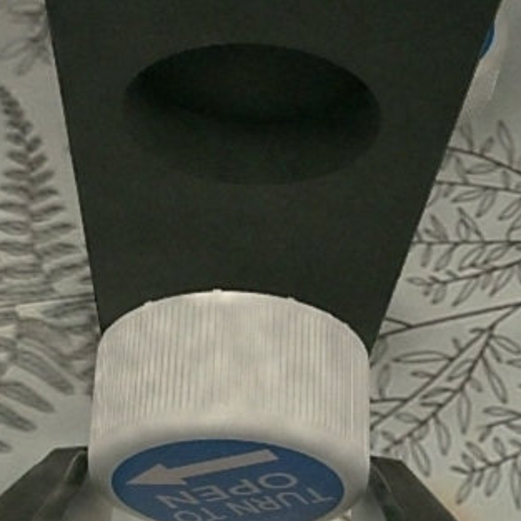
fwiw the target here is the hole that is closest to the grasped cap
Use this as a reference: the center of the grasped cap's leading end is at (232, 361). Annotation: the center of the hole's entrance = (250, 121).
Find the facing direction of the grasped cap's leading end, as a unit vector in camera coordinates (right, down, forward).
[0.05, -0.87, 0.49]
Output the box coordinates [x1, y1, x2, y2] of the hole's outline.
[119, 44, 381, 185]
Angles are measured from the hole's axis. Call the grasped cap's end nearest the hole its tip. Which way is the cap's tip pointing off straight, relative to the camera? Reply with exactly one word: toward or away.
away
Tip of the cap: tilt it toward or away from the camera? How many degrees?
Toward, 8°
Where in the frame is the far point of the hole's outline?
(245, 185)
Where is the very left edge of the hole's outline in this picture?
(120, 113)
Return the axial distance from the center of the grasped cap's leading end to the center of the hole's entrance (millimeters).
31.3 mm
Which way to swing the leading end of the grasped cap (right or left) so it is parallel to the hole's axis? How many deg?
right, 1°
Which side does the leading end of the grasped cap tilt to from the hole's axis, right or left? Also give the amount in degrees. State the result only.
left, 1°
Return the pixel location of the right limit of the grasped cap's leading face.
(367, 367)
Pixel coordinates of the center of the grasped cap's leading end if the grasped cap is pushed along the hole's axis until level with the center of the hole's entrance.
(247, 119)
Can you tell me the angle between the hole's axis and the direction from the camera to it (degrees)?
58°
